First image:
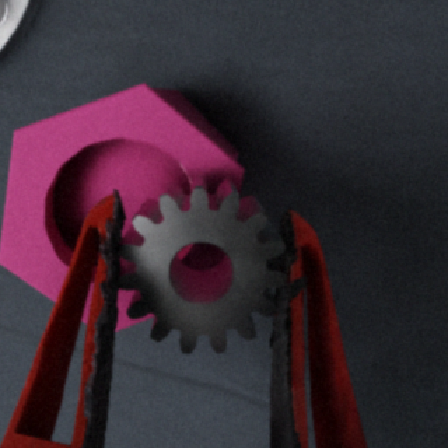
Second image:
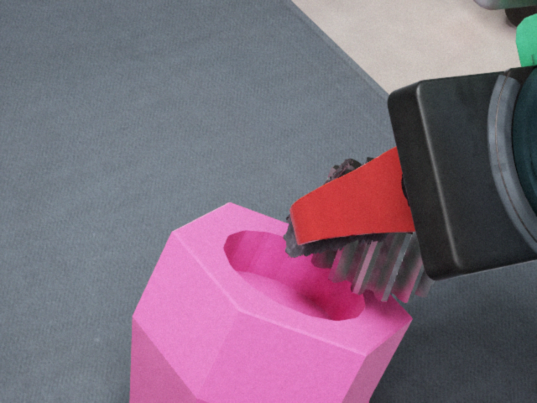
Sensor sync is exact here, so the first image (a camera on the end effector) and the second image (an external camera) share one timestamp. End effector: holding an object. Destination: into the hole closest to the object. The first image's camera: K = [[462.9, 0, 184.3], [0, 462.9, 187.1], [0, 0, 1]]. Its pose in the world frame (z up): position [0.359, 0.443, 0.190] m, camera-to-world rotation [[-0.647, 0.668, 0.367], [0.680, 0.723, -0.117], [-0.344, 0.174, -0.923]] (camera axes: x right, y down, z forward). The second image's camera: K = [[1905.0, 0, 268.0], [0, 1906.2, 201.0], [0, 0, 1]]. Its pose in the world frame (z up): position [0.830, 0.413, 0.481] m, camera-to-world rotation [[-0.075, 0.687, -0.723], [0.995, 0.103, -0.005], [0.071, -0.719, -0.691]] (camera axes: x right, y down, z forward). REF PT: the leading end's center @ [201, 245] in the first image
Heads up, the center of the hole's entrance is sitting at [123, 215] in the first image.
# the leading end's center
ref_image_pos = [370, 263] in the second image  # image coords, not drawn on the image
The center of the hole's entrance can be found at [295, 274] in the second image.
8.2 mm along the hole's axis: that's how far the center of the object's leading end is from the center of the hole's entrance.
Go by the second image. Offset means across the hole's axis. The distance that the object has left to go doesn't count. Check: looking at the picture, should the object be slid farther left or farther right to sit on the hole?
Farther left

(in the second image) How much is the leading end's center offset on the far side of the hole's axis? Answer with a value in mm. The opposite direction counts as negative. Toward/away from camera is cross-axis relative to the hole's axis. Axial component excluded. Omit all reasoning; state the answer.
14.9

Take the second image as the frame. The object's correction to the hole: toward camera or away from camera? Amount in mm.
Toward camera, 14.9 mm.

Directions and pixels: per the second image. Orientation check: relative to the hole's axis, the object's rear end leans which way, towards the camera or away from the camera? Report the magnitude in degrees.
6 deg towards

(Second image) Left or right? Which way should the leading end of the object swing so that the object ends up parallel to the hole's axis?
left

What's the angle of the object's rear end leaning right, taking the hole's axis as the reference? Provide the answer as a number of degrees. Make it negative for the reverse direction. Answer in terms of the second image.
-6
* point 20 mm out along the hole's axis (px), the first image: [122, 232]
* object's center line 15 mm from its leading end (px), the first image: [201, 260]
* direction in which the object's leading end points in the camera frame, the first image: [0.03, -0.14, 0.99]
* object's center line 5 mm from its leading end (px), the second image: [375, 249]
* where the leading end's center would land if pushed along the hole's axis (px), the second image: [358, 285]
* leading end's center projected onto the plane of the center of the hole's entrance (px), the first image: [197, 238]
